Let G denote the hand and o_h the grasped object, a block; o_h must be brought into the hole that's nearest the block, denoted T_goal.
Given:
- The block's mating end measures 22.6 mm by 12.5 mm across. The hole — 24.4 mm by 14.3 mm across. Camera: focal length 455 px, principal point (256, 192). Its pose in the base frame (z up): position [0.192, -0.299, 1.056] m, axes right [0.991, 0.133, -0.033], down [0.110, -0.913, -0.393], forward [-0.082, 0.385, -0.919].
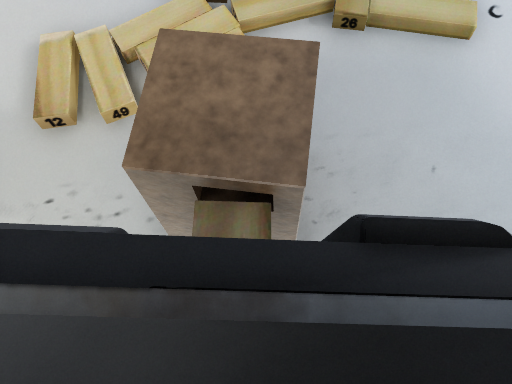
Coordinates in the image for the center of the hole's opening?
(234, 199)
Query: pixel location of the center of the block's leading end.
(233, 209)
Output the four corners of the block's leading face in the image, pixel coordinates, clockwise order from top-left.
(194, 199), (272, 202), (268, 219), (197, 216)
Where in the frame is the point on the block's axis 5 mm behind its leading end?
(232, 225)
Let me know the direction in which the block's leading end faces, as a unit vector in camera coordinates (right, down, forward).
[0.01, -0.89, 0.45]
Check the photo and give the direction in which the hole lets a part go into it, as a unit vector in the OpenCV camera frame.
[0.13, -0.91, 0.39]
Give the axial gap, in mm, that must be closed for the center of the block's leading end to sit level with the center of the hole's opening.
3.5 mm
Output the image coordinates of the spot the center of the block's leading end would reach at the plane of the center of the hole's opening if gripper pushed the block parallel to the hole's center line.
(235, 199)
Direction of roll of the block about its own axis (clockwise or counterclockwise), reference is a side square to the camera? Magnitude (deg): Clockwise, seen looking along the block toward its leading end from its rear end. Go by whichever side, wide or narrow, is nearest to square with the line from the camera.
Counterclockwise, 1°
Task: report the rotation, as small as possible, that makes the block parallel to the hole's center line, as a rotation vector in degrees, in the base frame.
[4, 0, -7]
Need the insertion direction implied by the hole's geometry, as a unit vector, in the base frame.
[0.00, 1.00, 0.00]
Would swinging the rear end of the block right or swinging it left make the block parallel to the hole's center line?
Left
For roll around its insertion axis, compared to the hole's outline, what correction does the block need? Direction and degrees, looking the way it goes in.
Counterclockwise 4°
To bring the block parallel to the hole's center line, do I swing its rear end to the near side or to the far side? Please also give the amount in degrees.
Far side, 5°
